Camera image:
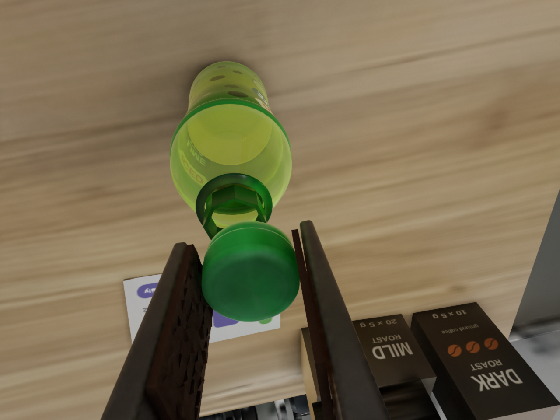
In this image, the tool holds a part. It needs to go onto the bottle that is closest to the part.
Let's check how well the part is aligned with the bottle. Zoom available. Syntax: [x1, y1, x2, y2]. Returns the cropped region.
[150, 170, 340, 360]
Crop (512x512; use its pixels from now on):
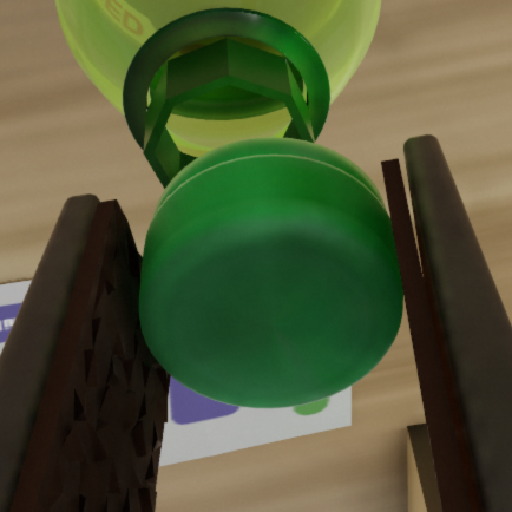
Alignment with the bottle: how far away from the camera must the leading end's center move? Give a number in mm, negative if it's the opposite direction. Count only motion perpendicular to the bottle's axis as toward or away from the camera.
+2.4
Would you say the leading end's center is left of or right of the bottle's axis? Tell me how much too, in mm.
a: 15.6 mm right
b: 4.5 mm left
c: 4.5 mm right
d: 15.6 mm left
c
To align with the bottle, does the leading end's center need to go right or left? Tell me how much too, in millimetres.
left, 4.5 mm
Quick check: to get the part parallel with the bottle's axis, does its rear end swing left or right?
right
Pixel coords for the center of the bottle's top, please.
(230, 150)
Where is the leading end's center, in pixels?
(271, 235)
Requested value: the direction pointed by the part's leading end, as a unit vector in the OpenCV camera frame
[-0.08, -0.52, 0.85]
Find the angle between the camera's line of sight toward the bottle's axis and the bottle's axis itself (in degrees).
34°
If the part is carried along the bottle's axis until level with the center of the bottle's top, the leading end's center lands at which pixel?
(260, 133)
